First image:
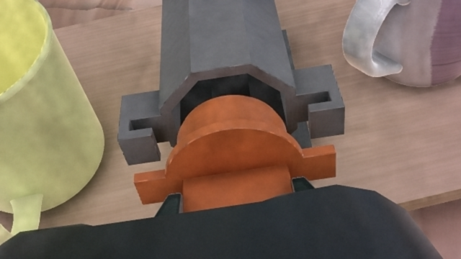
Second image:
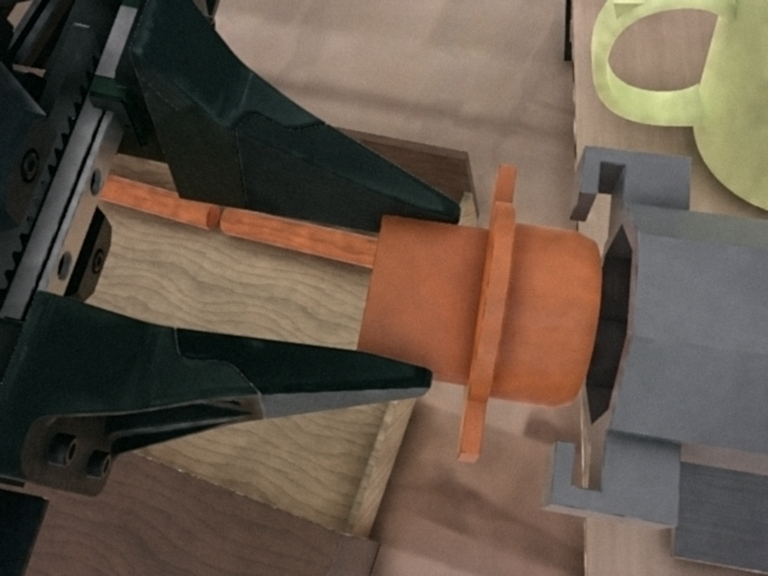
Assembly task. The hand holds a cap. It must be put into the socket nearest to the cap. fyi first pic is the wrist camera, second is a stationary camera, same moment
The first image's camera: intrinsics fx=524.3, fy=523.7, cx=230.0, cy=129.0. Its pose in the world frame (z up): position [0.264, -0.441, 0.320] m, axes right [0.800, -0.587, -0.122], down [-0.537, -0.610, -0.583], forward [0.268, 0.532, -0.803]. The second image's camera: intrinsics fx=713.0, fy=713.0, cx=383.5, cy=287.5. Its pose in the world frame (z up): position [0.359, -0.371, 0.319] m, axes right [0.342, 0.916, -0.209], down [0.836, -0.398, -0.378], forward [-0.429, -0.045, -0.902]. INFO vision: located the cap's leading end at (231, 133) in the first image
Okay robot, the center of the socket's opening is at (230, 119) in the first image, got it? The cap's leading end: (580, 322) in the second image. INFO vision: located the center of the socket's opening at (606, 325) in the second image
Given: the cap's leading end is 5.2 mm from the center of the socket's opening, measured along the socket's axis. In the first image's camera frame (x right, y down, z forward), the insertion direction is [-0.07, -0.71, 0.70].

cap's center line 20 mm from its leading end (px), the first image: (235, 175)
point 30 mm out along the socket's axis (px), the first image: (237, 184)
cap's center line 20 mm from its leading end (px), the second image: (487, 307)
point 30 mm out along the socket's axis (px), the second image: (465, 304)
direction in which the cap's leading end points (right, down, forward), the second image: [0.98, 0.15, -0.09]
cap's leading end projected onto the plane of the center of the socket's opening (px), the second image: (604, 325)
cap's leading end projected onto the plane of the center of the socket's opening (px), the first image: (230, 123)
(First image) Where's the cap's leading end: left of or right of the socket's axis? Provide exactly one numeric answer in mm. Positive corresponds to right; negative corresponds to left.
0
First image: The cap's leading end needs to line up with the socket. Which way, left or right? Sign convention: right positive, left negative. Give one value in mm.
0
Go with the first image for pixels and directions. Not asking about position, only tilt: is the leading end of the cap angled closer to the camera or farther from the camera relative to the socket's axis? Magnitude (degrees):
2 deg farther
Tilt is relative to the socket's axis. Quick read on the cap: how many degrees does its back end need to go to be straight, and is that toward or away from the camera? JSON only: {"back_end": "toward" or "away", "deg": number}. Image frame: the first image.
{"back_end": "away", "deg": 2}
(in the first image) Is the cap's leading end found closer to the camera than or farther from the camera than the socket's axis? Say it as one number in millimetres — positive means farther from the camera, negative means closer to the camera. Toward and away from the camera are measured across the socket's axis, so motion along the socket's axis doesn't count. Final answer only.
2
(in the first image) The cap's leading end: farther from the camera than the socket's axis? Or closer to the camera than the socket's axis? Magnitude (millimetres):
2 mm farther
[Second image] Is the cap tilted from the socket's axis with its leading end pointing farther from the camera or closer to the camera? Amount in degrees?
2 deg farther
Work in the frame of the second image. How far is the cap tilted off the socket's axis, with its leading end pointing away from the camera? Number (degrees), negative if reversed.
2
